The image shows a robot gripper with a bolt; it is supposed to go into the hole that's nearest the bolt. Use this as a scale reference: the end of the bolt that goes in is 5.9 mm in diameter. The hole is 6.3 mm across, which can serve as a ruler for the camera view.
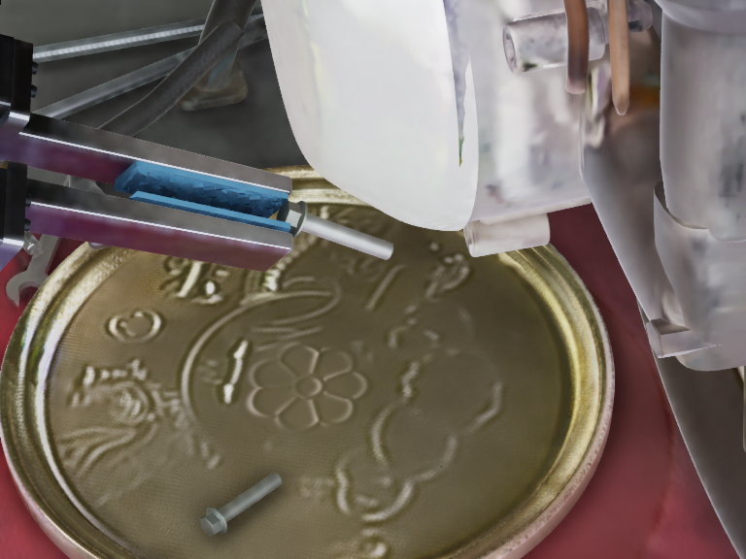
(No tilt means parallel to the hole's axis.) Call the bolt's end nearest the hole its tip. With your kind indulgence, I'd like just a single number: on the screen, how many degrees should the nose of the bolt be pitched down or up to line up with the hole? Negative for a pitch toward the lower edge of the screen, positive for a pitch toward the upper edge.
+27°
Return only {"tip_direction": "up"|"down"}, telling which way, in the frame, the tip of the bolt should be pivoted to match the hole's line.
{"tip_direction": "up"}
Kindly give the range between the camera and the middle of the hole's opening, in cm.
63.1 cm
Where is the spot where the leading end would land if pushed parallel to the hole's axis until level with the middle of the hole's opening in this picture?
(474, 235)
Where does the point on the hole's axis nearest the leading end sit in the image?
(385, 251)
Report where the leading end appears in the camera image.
(389, 251)
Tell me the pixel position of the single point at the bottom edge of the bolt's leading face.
(387, 260)
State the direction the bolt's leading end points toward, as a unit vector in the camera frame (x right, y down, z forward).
[0.85, 0.29, 0.43]
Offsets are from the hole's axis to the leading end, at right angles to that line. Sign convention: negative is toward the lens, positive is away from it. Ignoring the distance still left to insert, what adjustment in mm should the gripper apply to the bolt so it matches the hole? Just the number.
9
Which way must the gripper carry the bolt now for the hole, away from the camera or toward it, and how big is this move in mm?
Away from the camera, 9 mm.
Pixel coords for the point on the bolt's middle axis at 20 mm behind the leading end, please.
(336, 233)
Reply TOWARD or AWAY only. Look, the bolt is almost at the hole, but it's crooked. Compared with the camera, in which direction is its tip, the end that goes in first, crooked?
AWAY
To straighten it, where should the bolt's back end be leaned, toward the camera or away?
It should be leaned away from the camera.
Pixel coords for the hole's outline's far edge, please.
(466, 235)
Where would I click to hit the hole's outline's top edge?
(466, 225)
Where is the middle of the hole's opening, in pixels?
(468, 235)
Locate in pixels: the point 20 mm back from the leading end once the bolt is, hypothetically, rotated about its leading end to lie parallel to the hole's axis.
(329, 263)
